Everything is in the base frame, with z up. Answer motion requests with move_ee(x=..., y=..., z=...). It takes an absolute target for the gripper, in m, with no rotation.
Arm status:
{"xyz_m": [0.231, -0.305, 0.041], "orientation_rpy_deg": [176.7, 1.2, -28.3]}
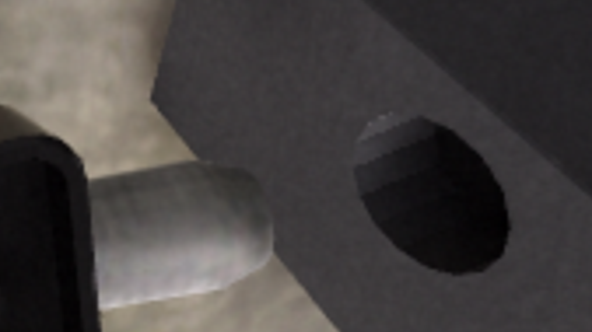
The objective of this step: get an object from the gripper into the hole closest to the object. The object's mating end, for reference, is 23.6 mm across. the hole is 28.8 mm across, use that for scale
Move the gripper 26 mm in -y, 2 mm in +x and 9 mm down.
move_ee(x=0.233, y=-0.331, z=0.032)
